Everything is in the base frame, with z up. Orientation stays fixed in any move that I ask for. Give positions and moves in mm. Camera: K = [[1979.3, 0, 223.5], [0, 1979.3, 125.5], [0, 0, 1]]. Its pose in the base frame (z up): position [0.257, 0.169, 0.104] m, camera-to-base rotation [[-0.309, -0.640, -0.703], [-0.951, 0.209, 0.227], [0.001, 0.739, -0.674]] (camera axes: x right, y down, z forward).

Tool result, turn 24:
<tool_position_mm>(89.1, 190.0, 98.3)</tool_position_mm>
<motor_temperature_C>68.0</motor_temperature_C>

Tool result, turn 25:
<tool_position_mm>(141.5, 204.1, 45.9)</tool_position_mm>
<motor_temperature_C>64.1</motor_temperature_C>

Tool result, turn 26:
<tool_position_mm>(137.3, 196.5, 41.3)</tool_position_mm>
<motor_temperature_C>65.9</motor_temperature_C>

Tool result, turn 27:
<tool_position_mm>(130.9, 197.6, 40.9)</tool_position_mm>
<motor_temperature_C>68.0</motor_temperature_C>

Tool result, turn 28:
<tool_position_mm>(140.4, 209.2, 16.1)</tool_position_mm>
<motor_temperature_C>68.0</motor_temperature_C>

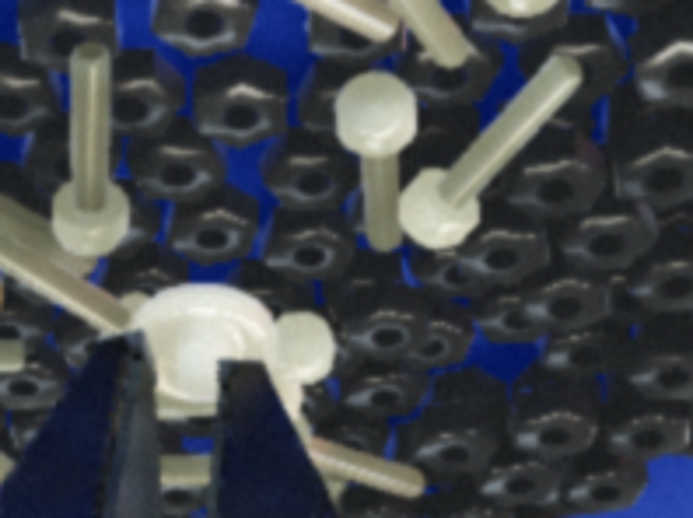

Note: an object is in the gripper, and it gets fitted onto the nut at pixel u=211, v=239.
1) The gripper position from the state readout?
(140.4, 209.2, 16.1)

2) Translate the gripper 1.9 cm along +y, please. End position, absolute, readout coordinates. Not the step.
(140.4, 228.2, 16.1)

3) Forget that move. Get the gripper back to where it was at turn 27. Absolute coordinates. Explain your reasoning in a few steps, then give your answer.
Now at (140.4, 209.2, 16.1)
Move by (-9.5, -11.6, 24.8)
x: 140.4 - 9.5 = 130.9
y: 209.2 - 11.6 = 197.6
z: 16.1 + 24.8 = 40.9
Final answer: (130.9, 197.6, 40.9)
